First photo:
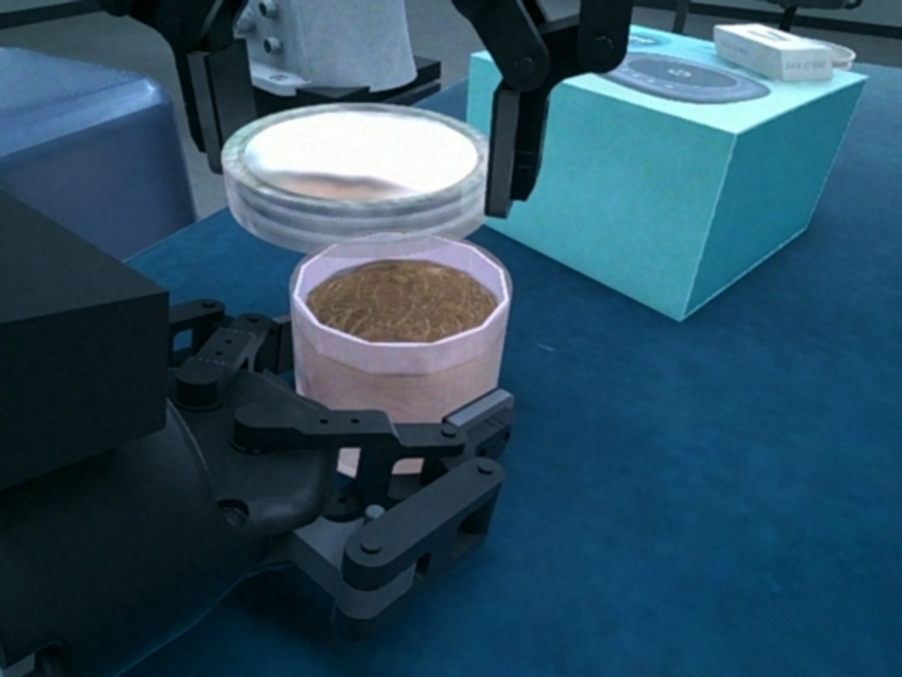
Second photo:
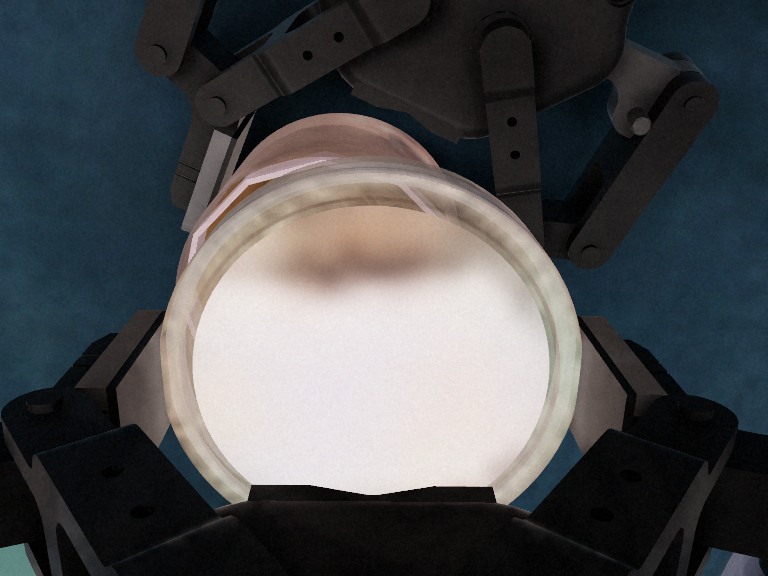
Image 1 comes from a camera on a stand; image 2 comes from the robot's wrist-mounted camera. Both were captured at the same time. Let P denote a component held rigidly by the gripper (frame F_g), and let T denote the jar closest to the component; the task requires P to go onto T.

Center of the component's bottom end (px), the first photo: x=364, y=191
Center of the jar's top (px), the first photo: x=405, y=282
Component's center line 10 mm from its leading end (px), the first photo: x=363, y=162
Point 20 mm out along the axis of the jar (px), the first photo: x=405, y=231
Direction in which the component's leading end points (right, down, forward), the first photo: [-0.05, 0.79, 0.61]
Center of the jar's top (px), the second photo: x=322, y=304
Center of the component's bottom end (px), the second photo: x=371, y=348
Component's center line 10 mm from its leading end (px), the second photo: x=371, y=370
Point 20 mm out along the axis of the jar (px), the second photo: x=317, y=337
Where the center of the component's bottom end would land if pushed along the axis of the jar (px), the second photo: x=370, y=289
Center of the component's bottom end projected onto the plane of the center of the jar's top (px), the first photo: x=367, y=282
